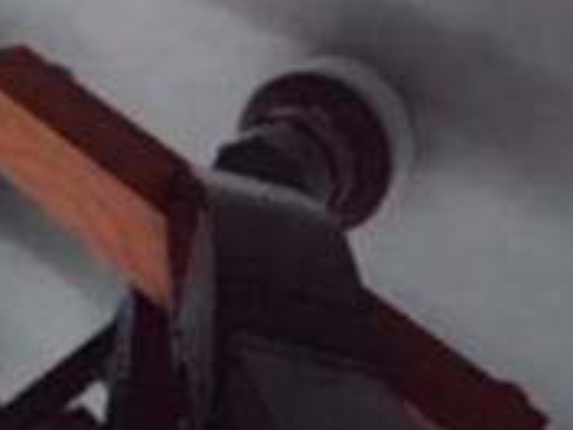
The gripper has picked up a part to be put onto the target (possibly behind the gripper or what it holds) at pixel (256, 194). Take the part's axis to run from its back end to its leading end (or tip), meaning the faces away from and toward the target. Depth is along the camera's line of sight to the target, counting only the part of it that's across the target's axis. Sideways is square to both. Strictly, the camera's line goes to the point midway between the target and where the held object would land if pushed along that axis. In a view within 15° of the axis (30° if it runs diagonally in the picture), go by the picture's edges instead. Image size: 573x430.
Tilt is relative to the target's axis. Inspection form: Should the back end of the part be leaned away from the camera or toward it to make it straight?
The back end should be leaned 3° toward the camera.

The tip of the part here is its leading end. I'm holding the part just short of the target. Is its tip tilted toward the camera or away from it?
Toward the camera.

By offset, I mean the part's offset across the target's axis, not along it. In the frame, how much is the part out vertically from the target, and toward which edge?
4.0 mm, toward the bottom edge

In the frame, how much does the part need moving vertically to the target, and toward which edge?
4.0 mm, toward the top edge

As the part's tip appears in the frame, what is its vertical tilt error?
Tip tilted down

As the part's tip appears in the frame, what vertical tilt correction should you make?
Tip tilted up

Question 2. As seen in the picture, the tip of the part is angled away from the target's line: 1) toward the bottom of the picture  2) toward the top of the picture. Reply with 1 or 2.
1

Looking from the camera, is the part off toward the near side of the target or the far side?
Near side

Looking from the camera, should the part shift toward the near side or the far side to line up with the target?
Far side
